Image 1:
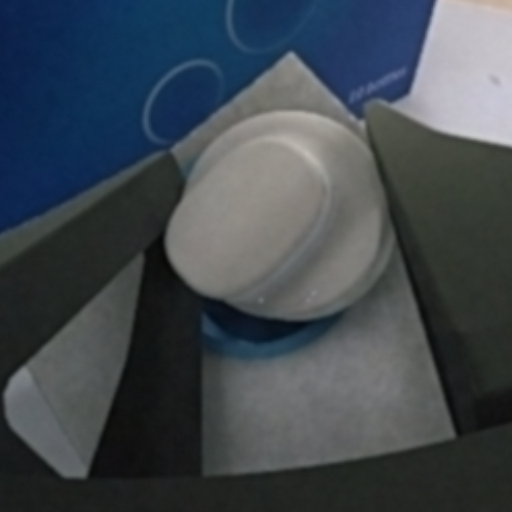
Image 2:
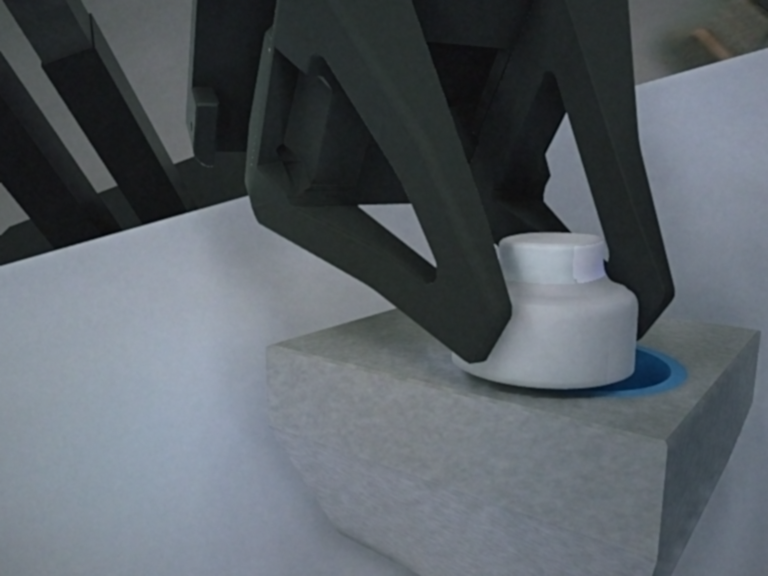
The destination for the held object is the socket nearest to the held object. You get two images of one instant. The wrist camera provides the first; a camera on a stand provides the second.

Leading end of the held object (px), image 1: [298, 224]
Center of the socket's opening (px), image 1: [249, 245]
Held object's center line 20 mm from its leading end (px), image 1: [268, 201]
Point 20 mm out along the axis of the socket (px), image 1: [211, 222]
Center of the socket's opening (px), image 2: [574, 360]
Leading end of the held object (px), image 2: [540, 362]
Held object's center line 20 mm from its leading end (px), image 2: [544, 258]
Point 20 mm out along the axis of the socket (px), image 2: [580, 261]
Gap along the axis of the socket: 1.2 mm
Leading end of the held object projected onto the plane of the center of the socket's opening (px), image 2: [539, 368]
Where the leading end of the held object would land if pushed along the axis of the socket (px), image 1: [300, 226]
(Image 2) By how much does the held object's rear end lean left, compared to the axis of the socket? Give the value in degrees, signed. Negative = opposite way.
1
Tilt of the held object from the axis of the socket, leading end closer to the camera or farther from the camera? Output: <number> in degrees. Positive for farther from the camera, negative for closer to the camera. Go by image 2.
-1
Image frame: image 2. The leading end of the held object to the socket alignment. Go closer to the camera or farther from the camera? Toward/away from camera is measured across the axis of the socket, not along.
Farther
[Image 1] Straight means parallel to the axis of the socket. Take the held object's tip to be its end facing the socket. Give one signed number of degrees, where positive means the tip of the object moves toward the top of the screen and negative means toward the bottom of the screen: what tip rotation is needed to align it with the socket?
-2
